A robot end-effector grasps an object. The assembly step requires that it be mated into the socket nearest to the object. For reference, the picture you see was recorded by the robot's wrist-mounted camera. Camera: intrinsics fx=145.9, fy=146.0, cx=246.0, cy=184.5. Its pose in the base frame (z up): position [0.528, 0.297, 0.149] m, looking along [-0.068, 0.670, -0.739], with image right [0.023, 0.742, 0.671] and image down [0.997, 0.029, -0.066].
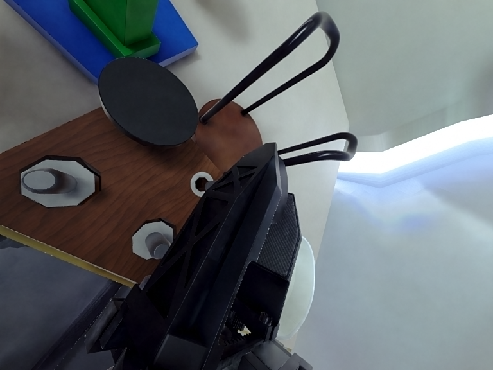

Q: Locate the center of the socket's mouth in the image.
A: (203, 184)
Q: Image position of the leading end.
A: (208, 186)
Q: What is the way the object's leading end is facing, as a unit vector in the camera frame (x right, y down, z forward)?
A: [-0.83, -0.02, 0.56]
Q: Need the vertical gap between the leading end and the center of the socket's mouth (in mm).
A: 3.9 mm
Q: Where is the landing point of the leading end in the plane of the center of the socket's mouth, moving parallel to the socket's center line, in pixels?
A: (206, 186)
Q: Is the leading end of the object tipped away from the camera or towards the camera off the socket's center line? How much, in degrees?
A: Can't tell exactly from this view: somewhere between 45.0° towards and 4.0° towards. I'd look again from closer, or from another side.
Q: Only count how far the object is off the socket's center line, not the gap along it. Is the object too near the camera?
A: No
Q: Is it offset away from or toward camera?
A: Away
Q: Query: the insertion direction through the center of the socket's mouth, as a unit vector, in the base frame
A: [0.00, 0.00, -1.00]
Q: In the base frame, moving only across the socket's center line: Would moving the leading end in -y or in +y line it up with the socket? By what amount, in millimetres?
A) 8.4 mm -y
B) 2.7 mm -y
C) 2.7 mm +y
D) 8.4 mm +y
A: B
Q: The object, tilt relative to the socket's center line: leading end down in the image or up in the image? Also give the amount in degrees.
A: Can't tell exactly from this view: probably between 15.0° up and 27.0° down. A closer look or another angle would help.
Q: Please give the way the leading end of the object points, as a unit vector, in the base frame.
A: [-0.08, -0.24, -0.97]
